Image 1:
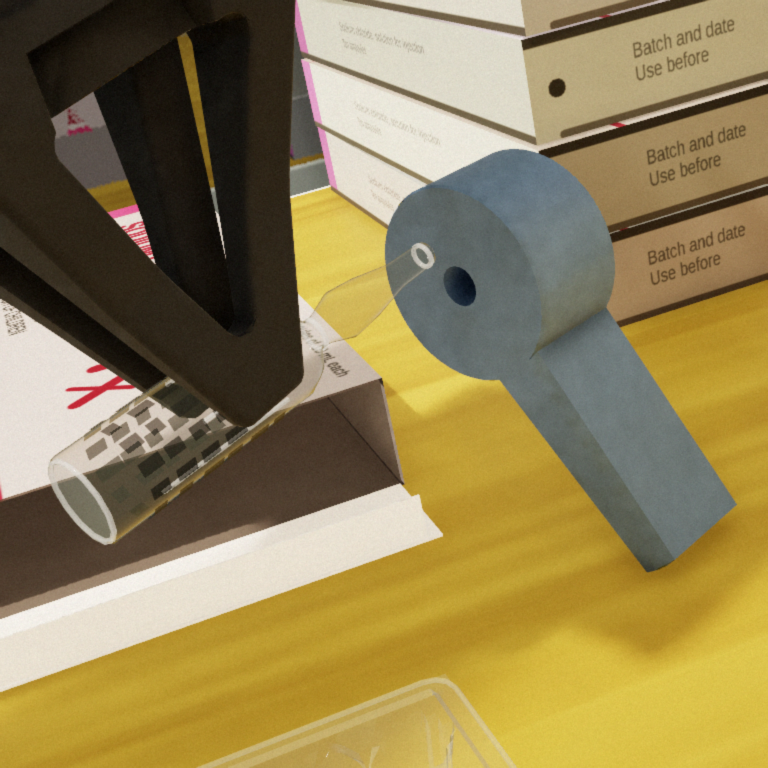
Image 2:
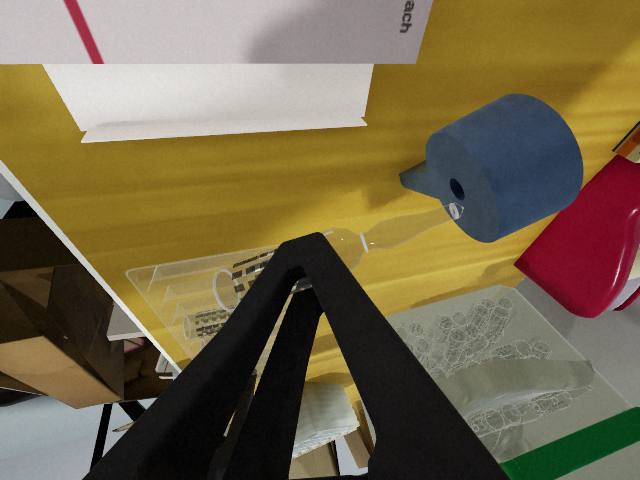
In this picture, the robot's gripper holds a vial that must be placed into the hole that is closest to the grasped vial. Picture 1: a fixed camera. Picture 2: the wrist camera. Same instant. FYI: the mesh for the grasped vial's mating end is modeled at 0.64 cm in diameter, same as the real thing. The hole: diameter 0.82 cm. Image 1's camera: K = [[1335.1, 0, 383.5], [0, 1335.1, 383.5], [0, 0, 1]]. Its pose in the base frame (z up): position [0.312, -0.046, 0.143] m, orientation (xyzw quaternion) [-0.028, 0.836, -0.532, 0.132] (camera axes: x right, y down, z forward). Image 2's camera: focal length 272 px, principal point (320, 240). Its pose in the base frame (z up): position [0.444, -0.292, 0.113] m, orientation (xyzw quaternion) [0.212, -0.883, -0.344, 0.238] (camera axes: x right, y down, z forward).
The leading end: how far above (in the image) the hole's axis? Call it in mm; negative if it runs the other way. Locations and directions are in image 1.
9
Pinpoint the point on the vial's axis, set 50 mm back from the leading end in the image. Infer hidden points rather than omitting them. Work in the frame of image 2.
(313, 260)
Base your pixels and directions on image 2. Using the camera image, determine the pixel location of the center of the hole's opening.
(456, 189)
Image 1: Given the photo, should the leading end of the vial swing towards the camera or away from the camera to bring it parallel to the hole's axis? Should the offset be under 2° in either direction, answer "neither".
Away
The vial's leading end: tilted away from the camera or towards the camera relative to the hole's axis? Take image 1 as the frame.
Towards
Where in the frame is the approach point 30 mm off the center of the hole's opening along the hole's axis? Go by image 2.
(374, 230)
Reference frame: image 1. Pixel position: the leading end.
(432, 248)
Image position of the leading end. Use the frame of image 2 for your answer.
(463, 207)
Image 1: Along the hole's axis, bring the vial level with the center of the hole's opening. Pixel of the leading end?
(444, 242)
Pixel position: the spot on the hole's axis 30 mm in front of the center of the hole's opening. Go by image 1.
(349, 348)
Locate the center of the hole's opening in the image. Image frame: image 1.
(459, 286)
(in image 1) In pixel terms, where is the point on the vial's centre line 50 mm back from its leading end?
(239, 388)
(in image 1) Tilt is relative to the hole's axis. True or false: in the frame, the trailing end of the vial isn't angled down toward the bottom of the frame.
False
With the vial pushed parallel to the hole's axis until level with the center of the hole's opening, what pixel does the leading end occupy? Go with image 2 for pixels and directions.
(474, 202)
